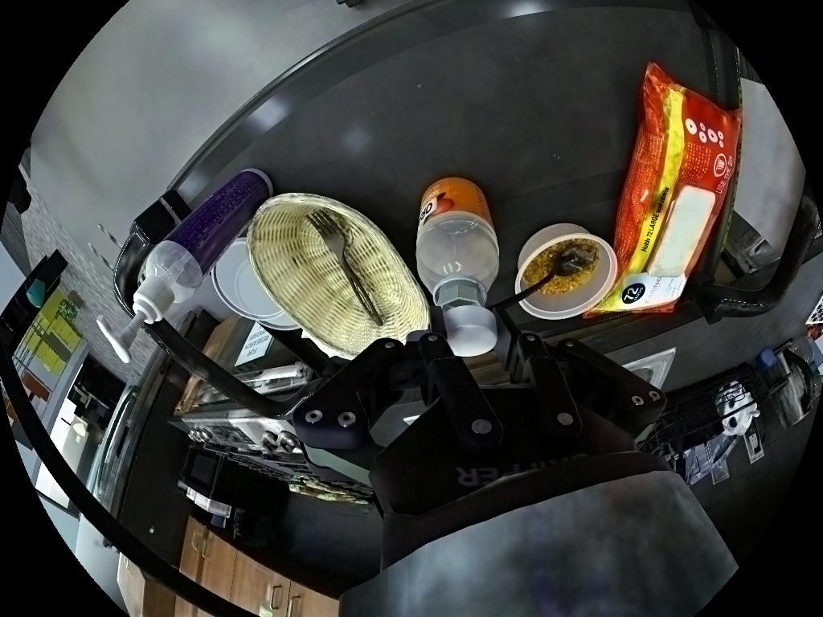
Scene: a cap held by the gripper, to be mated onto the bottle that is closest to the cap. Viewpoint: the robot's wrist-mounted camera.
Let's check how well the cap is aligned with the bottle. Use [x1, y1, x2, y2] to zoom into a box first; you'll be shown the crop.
[420, 270, 520, 370]
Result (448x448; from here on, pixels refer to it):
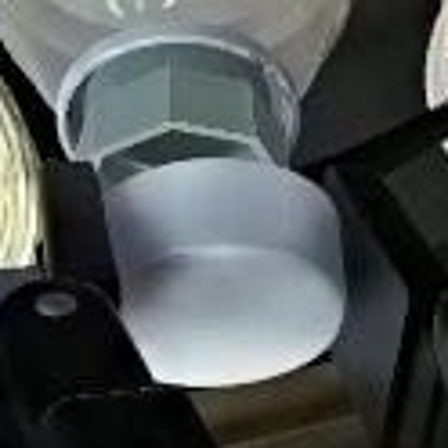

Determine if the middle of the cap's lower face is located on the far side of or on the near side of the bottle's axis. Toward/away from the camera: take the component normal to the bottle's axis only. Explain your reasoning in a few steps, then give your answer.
Leading end at (210, 236), bottle at (183, 199)
Gap along the axis ≈ 3.2 mm
Pushed straight on, it lands at (209, 217)
Its miss has a component of 20.3 px to the far side
Scale that way ≈ 5.01 px/mm
Offset = 20.3 / 5.01 = 4.1 mm
Final answer: Far side

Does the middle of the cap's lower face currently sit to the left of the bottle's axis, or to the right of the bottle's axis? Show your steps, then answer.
Leading end at (210, 236), bottle at (183, 199)
Gap along the axis ≈ 3.2 mm
Pushed straight on, it lands at (209, 217)
Its miss has a component of 24.9 px right
Scale that way ≈ 7.6 px/mm
Offset = 24.9 / 7.6 = 3.3 mm
Final answer: Right

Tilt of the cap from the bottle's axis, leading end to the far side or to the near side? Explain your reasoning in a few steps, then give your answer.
Leading end at (210, 236)
10 mm back along its center line: (213, 301)
If it were straight, that would be at (215, 296)
The difference has a component of 4.8 px to the far side
At about 4.78 px/mm, that's 4.8 / 4.78 = 1.0 mm
Its rear end leans asin(1.0 / 10) = 6° that way, so its leading end points to the near side
Final answer: Near side

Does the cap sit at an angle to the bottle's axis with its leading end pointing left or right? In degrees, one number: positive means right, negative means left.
1

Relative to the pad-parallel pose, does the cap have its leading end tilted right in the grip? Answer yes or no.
Yes
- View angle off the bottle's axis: 48 deg
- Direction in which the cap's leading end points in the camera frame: [0.07, -0.79, 0.60]
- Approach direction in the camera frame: [0.07, -0.73, 0.68]
